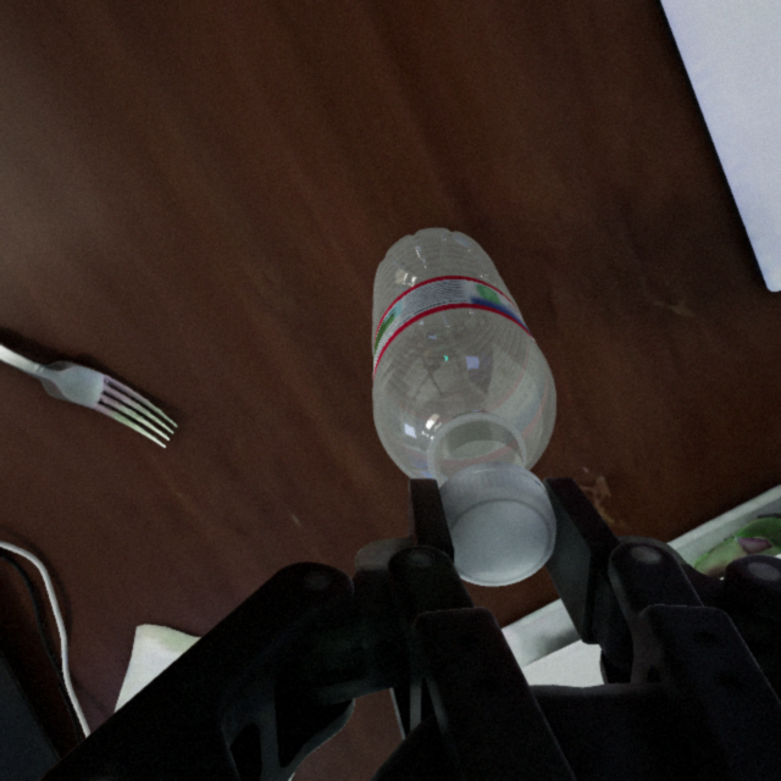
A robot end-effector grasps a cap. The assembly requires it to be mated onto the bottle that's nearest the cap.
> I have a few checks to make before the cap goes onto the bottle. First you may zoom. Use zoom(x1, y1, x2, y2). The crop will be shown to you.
zoom(330, 370, 590, 630)
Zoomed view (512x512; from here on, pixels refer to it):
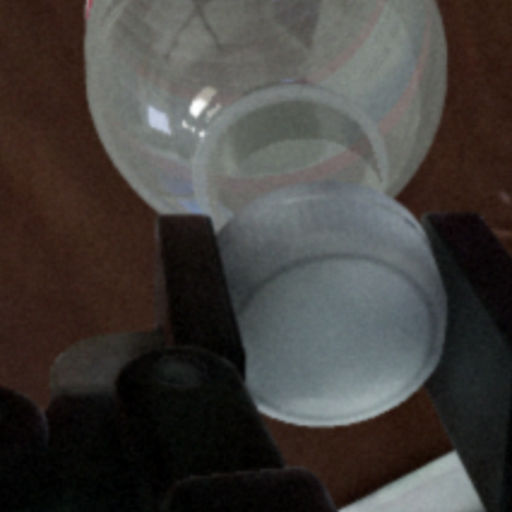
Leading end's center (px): (316, 278)
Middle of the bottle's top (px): (300, 212)
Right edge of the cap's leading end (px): (431, 251)
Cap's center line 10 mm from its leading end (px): (329, 330)
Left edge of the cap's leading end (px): (202, 305)
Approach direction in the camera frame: [-0.01, -0.42, 0.91]
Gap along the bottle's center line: 27.3 mm
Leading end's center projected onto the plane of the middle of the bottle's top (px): (288, 166)
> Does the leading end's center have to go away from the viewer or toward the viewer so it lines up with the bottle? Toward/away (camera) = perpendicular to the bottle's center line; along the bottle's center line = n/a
Away
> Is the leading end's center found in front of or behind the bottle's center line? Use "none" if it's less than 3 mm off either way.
In front
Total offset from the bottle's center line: 8.1 mm
